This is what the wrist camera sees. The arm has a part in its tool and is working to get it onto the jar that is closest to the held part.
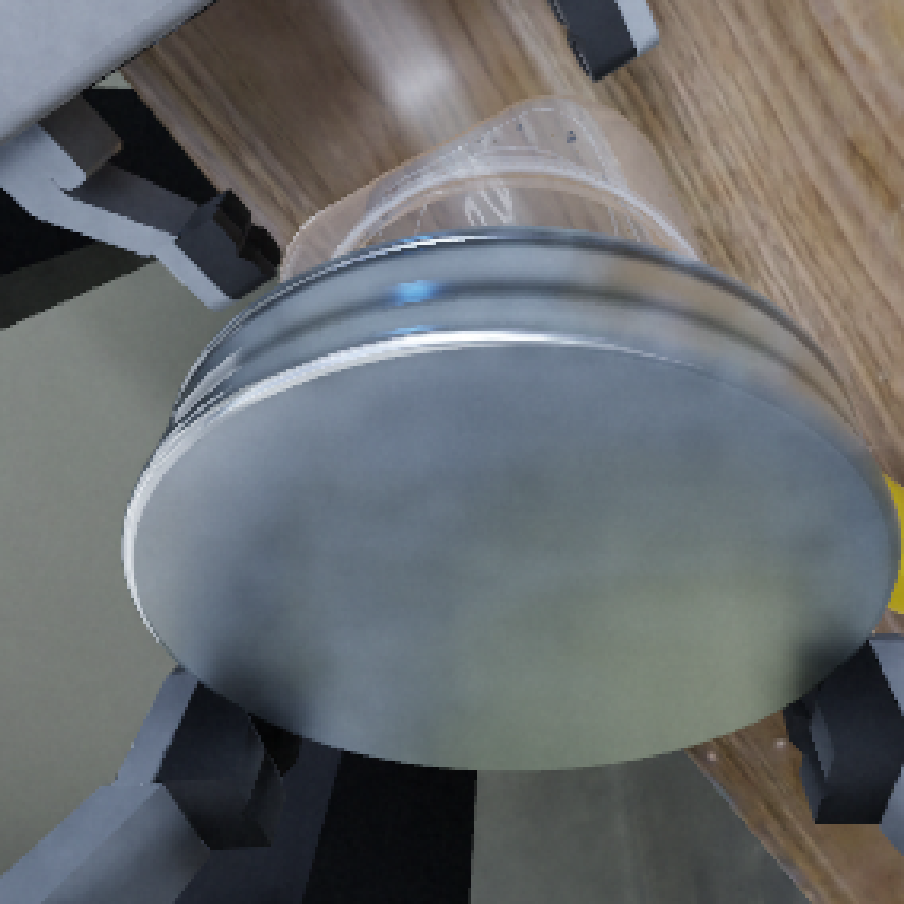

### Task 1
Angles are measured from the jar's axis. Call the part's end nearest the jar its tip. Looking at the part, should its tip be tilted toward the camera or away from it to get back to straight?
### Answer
away
